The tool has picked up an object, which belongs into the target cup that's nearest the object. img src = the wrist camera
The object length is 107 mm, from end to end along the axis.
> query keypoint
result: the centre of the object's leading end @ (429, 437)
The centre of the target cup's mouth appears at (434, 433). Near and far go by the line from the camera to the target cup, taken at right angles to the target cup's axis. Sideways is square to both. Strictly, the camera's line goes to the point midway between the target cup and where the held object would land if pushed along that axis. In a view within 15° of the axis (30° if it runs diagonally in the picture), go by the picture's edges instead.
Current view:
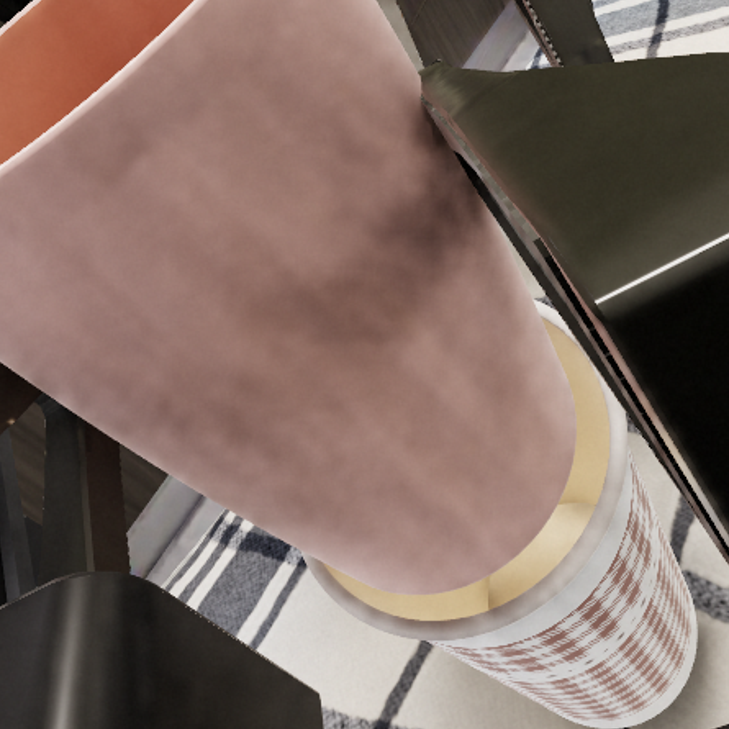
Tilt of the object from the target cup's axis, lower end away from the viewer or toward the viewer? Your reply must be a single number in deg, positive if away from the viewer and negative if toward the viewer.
0
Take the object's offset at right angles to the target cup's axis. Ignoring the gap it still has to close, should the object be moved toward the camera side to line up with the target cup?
No
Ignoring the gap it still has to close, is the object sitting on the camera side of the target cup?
Yes
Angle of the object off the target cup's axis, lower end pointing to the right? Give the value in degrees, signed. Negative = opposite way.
0
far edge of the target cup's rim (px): (355, 343)
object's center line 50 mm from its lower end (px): (294, 287)
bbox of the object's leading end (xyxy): [306, 314, 579, 598]
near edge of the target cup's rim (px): (554, 568)
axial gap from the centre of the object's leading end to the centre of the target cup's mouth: 3.8 mm
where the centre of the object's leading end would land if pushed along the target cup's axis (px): (438, 446)
